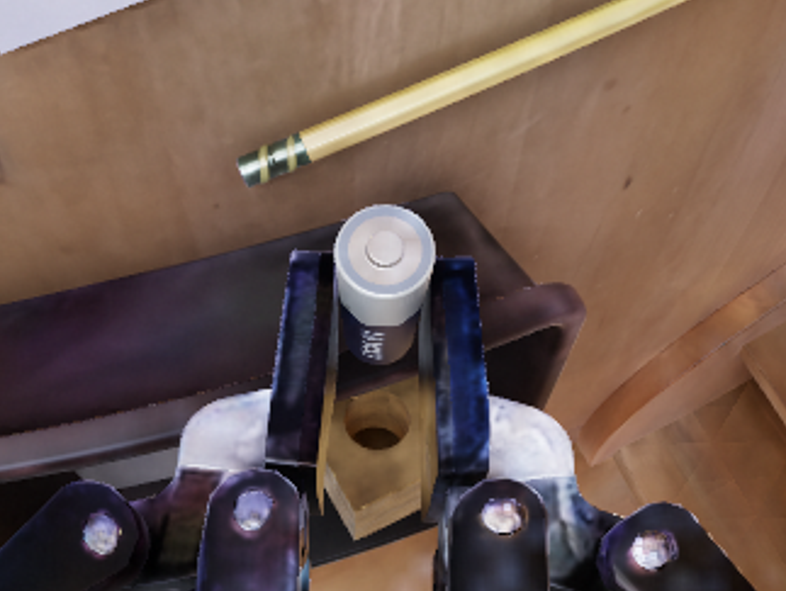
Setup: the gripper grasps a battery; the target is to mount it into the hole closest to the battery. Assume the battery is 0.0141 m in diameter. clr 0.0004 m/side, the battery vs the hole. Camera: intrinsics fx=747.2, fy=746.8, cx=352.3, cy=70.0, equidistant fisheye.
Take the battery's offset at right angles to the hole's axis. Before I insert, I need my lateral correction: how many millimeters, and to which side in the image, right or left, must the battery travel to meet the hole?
0.8 mm, right

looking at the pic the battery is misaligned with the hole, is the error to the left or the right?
to the left

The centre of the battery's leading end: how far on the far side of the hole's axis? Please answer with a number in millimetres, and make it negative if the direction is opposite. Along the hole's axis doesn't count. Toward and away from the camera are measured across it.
7.6

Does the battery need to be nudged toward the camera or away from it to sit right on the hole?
Toward it

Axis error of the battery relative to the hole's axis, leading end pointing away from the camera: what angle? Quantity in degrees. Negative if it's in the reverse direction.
16

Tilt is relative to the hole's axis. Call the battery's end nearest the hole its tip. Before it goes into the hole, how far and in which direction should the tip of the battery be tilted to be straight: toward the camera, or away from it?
16° toward the camera

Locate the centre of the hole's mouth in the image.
[377, 419]

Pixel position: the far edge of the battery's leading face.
[380, 298]

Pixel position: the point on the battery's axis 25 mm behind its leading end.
[381, 297]

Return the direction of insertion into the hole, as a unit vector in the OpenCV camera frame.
[0.00, 0.76, 0.66]

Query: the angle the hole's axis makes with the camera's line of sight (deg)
22°

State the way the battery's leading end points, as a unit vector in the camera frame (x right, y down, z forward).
[0.01, 0.55, 0.83]

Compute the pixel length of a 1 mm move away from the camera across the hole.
4.0

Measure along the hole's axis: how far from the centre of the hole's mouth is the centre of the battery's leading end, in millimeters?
28.8 mm

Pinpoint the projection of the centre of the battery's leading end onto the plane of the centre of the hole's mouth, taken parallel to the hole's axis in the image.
[375, 390]
